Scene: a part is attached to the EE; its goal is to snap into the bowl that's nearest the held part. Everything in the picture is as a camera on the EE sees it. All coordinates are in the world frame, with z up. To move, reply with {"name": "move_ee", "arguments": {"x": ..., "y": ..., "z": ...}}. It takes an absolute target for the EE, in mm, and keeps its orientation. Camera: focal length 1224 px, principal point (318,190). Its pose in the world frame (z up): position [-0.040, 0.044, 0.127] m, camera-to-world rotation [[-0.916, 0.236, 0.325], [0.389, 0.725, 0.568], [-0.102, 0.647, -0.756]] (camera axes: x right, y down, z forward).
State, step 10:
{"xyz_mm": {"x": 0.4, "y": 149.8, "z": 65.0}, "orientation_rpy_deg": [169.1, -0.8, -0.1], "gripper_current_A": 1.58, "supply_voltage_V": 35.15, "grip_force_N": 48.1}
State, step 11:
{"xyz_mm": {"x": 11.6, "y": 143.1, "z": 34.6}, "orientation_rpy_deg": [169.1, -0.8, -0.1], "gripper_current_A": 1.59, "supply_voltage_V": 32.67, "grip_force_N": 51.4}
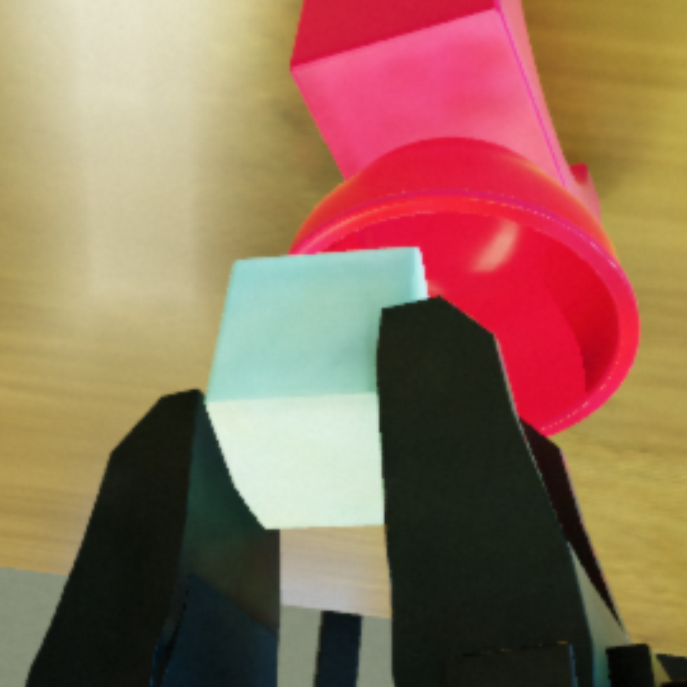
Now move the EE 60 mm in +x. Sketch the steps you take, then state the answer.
Now at {"x": 11.6, "y": 143.1, "z": 34.6}
Move by {"x": 60.0, "y": 0.0, "z": 0.0}
x: 11.6 + 60.0 = 71.6
y: 143.1 + 0.0 = 143.1
z: 34.6 + 0.0 = 34.6
So: {"name": "move_ee", "arguments": {"x": 71.6, "y": 143.1, "z": 34.6}}

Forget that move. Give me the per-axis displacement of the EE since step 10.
{"x": 11.2, "y": -6.7, "z": -30.4}

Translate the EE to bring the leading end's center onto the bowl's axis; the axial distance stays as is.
{"name": "move_ee", "arguments": {"x": 0.0, "y": 151.1, "z": 34.6}}

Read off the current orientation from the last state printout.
[169.1, -0.8, -0.1]
